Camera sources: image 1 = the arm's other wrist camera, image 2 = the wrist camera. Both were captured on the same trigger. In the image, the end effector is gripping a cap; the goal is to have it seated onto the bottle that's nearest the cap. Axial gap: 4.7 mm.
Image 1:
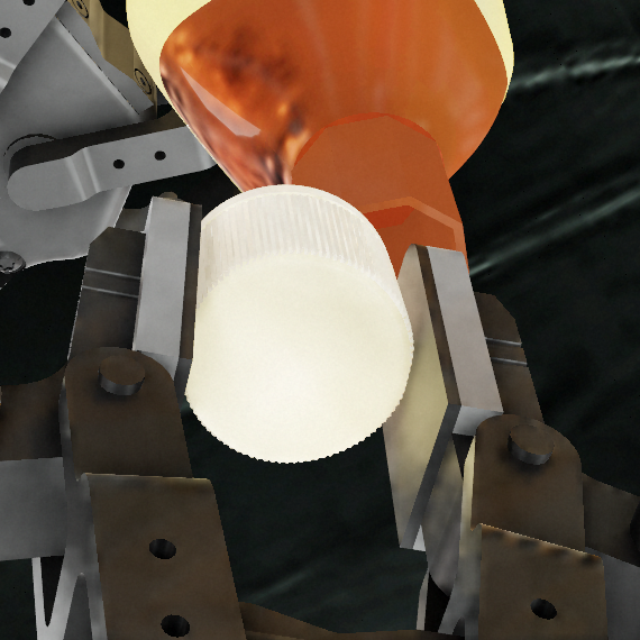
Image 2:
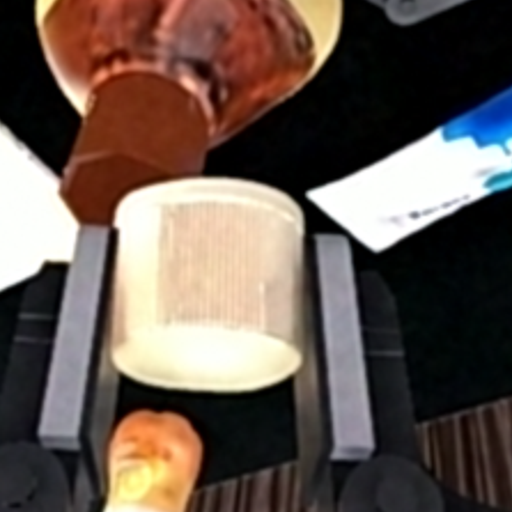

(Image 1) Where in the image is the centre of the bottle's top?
(388, 265)

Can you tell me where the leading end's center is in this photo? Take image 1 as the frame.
(285, 285)

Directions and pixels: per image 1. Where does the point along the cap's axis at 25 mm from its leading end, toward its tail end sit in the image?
(298, 362)

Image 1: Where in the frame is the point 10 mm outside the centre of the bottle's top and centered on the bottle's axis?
(400, 309)

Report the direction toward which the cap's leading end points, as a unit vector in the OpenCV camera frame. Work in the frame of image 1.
[-0.04, -0.27, 0.96]

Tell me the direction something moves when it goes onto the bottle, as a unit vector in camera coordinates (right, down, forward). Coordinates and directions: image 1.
[-0.09, -0.54, 0.84]

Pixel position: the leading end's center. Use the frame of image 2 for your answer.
(210, 220)

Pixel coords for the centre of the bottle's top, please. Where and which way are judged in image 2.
(125, 200)

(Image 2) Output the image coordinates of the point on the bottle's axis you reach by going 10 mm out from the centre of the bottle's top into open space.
(113, 241)

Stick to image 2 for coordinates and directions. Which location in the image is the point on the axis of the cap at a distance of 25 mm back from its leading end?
(205, 362)

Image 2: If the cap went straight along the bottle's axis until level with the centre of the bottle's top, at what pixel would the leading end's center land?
(213, 201)

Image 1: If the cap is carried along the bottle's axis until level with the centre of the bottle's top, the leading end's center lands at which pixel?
(281, 265)

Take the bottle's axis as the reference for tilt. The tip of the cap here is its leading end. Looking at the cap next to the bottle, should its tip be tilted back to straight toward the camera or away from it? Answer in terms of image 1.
Its tip should be tilted back toward the camera.

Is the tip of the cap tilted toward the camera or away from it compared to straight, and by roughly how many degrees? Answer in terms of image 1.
Away from the camera, 17°

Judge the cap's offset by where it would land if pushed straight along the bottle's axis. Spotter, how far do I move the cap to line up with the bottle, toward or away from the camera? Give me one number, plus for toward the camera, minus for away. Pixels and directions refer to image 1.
-4.1 mm

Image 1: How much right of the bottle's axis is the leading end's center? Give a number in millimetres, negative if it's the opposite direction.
-15.1

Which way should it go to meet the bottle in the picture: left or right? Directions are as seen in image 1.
Right

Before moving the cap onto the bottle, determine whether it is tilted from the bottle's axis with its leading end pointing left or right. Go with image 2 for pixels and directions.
left

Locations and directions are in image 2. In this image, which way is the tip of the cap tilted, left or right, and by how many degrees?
Left, 8 degrees

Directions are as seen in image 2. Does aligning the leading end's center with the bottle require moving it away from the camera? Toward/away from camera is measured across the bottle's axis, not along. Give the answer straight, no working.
yes

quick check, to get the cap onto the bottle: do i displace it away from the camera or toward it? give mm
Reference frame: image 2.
away from the camera, 4.8 mm
